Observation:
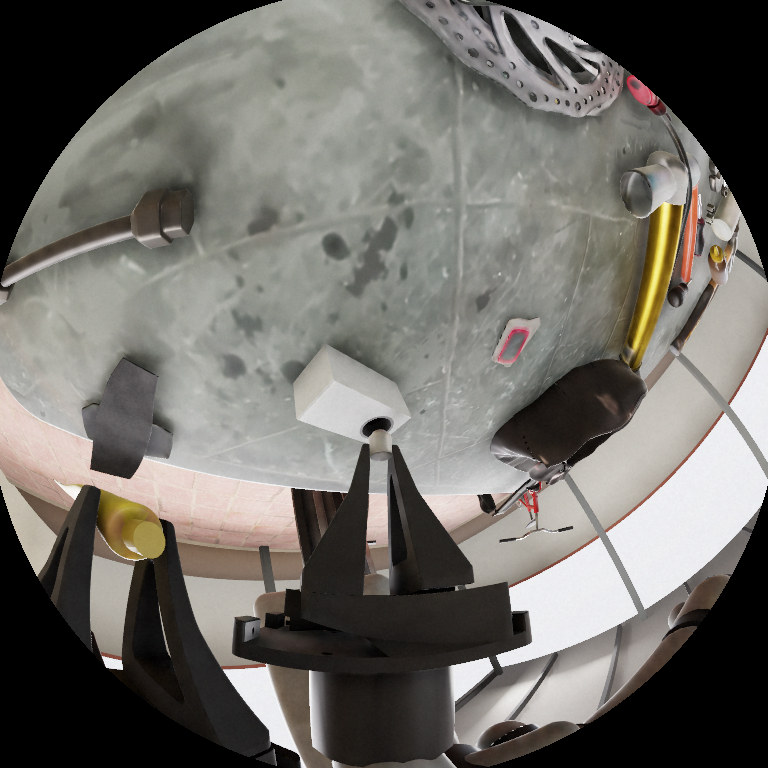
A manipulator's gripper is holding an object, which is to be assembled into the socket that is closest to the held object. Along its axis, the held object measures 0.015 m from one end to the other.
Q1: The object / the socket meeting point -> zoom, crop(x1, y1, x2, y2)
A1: crop(300, 390, 400, 490)
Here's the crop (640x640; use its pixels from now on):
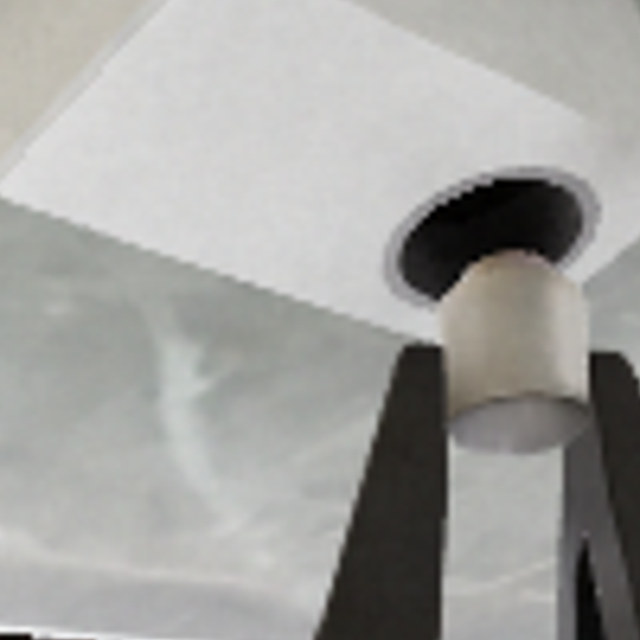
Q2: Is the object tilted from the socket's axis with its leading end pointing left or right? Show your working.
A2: Leading end at (507, 274)
10 mm back along its center line: (518, 379)
If it were straight, that would be at (542, 371)
The difference has a component of 25.4 px left
At about 12.46 px/mm, that's 25.4 / 12.46 = 2.0 mm
Its rear end leans asin(2.0 / 10) = 12° that way, so its leading end points right
=> right
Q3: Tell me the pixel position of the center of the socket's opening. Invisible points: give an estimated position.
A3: (492, 242)
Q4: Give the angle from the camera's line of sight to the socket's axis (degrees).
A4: 55 degrees
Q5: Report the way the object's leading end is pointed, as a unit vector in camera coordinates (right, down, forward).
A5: [-0.10, -0.74, 0.67]
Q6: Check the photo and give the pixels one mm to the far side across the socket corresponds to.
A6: 6.7
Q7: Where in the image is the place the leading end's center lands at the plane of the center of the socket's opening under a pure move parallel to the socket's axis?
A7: (494, 239)
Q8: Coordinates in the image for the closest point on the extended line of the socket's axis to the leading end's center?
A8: (504, 278)
